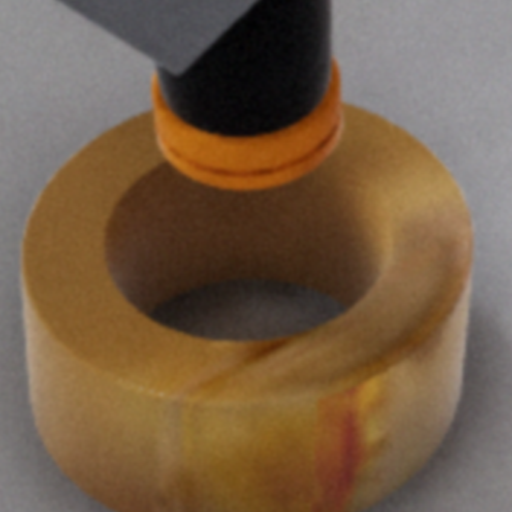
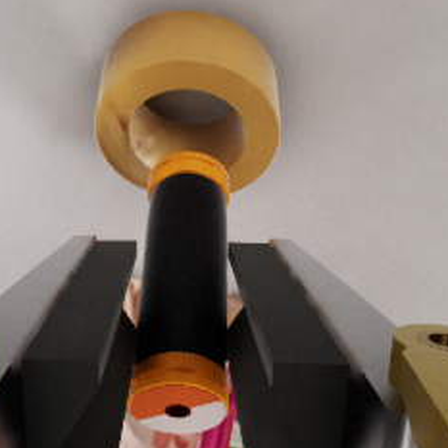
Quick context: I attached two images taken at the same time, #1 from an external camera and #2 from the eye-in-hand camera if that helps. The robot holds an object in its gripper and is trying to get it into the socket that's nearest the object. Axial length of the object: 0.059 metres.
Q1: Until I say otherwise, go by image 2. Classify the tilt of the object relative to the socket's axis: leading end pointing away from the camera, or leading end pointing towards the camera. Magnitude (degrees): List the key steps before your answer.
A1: Leading end at (189, 180)
50 mm back along its center line: (180, 370)
If it were straight, that would be at (181, 379)
The difference has a component of 8.9 px towards the camera
At about 2.67 px/mm, that's 8.9 / 2.67 = 3.3 mm
Its rear end leans asin(3.3 / 50) = 4° that way, so its leading end points away from the camera
Answer: away, 4 degrees
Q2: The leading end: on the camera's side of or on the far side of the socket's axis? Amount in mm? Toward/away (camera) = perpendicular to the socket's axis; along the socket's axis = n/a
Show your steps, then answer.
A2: Image 2: leading end at (189, 180), socket at (187, 136)
Image 1: leading end at (249, 126), socket at (247, 237)
Let g be the gap along the axis, d the offset away from image 2's camera, and s the offset to the right in image 2
s ≈ 0.6 mm
In image 2 it looks 9.8 mm out along the axis: 0.67 g + 0.74 d = 9.8
In image 1 it looks 0.3 mm across the axis (right is positive): 0.95 d - 0.32 s = 0.3
Solving: g = 14.1 mm, d = 0.5 mm
Answer: far side, 0.5 mm
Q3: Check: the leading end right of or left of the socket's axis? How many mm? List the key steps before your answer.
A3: Leading end at (189, 180), socket at (187, 136)
Gap along the axis ≈ 14.1 mm
Pushed straight in, it lands at (190, 137)
Its miss has a component of 2.7 px right
Scale that way ≈ 4.31 px/mm
Offset = 2.7 / 4.31 = 0.6 mm
Answer: right, 0.6 mm
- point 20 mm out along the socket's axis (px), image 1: (246, 85)
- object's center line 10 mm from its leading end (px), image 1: (242, 48)
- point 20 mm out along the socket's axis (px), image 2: (185, 198)
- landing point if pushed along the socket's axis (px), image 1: (250, 231)
